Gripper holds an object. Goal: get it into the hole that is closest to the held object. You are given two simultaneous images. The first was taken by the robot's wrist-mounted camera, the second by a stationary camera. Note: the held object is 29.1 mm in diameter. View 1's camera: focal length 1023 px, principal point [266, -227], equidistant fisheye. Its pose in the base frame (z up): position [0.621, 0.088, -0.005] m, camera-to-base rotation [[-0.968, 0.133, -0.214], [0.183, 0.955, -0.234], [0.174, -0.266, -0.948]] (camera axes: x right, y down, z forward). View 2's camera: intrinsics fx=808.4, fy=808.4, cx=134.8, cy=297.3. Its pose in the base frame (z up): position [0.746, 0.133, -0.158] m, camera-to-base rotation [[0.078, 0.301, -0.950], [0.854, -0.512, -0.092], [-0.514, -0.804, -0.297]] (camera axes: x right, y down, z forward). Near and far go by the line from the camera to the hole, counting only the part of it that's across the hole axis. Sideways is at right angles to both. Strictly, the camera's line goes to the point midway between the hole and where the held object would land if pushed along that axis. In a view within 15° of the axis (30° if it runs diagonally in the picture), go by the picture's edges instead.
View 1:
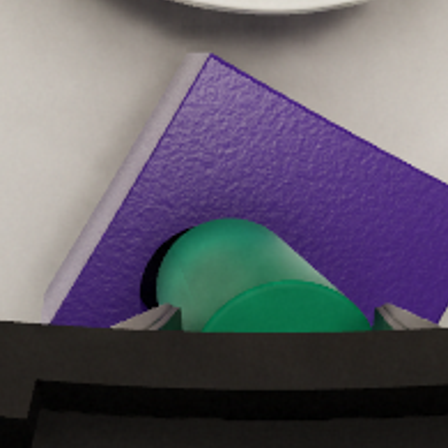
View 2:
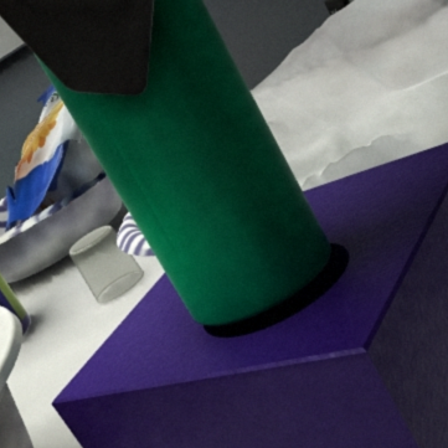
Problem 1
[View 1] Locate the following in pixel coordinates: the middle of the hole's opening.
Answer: [212, 293]
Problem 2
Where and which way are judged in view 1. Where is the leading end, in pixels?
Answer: [227, 286]
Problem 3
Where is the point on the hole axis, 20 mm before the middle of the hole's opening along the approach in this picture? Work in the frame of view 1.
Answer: [226, 317]
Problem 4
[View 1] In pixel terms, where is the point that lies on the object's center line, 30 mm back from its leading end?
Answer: [253, 324]
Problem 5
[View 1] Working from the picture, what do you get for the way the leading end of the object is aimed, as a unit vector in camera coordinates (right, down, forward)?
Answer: [-0.18, 0.26, 0.95]
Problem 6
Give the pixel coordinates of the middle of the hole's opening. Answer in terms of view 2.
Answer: [273, 288]
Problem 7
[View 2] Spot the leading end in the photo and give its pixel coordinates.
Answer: [260, 282]
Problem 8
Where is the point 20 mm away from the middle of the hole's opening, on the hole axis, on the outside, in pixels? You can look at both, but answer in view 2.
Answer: [221, 197]
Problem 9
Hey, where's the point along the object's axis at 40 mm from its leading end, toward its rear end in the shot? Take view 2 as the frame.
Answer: [155, 94]
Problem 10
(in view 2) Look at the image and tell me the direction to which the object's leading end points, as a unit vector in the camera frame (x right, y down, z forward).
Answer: [0.50, 0.81, 0.29]
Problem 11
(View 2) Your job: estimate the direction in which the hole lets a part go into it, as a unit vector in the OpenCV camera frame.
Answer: [0.51, 0.80, 0.30]
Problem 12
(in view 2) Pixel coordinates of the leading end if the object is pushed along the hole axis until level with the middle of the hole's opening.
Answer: [263, 287]
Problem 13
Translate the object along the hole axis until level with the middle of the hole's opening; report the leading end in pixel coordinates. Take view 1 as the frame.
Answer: [226, 284]
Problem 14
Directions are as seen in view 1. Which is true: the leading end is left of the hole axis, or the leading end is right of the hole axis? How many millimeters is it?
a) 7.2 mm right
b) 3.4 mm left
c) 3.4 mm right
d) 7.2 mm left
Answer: c
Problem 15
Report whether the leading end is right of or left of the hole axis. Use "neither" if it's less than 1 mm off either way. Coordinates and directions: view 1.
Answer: Right
